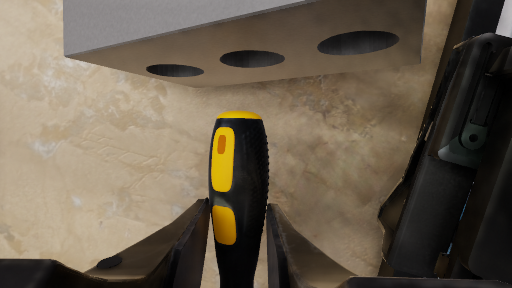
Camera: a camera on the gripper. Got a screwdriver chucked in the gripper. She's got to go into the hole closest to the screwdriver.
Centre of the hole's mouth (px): [252, 60]
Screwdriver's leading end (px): [239, 110]
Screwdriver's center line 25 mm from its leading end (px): [238, 163]
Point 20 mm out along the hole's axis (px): [252, 101]
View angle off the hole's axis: 75.0°
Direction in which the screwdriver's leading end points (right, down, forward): [0.02, -1.00, -0.03]
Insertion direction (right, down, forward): [-0.01, -1.00, -0.01]
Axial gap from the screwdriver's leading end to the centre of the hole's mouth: 24.8 mm
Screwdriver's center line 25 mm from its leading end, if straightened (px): [239, 163]
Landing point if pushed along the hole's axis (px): [239, 58]
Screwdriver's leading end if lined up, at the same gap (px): [252, 111]

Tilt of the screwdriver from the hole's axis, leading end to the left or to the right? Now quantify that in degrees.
1.3° right

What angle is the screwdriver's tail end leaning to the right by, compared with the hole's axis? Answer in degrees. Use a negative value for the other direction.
-1.3

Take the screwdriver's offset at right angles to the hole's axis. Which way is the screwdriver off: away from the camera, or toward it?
toward

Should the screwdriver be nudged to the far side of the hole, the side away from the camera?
Yes

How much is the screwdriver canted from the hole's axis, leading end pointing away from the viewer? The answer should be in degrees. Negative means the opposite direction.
-1.0
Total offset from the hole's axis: 6.8 mm
